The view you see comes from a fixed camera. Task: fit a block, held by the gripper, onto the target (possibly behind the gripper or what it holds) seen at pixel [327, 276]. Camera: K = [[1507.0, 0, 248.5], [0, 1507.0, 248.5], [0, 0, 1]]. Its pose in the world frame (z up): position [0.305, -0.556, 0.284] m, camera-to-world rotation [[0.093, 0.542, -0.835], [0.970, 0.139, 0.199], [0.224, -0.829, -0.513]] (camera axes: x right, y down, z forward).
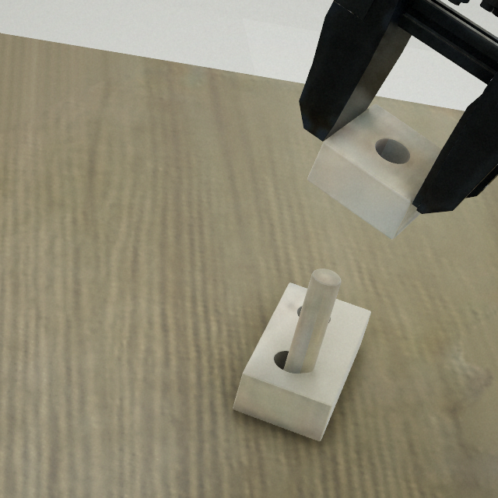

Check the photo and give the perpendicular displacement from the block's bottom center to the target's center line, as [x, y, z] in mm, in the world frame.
[-7.5, -3.4, 0.0]

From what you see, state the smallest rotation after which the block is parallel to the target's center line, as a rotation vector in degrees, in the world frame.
[4, -12, 0]

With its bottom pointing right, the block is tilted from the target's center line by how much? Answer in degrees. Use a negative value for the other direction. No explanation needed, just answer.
-7

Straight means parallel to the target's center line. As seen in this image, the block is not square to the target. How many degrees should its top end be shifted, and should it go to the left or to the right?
7 degrees, to the left

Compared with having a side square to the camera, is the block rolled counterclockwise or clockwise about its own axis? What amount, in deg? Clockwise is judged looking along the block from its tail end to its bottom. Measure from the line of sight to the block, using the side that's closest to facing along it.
Clockwise, 15°

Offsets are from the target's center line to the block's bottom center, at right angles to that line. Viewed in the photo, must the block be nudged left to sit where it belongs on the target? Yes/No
Yes

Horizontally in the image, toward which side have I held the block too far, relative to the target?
The right.

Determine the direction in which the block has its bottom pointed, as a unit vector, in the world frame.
[-0.20, -0.06, -0.98]

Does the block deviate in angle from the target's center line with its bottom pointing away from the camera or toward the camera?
Away

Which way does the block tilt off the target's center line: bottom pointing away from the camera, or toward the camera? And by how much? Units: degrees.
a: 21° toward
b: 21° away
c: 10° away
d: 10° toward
c

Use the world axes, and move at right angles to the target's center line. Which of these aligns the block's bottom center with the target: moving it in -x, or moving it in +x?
-x

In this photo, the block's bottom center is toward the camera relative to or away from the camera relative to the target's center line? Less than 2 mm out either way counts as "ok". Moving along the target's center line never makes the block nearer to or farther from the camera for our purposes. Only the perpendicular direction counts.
Toward

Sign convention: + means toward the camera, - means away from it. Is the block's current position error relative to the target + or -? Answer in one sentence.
The error is +.

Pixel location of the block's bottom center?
[373, 189]

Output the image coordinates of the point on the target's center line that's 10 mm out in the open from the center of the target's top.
[335, 248]

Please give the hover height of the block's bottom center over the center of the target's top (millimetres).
36.1 mm

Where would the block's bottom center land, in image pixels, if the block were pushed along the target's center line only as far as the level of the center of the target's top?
[341, 291]

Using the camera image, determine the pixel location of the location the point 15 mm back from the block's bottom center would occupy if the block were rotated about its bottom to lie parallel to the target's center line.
[387, 143]
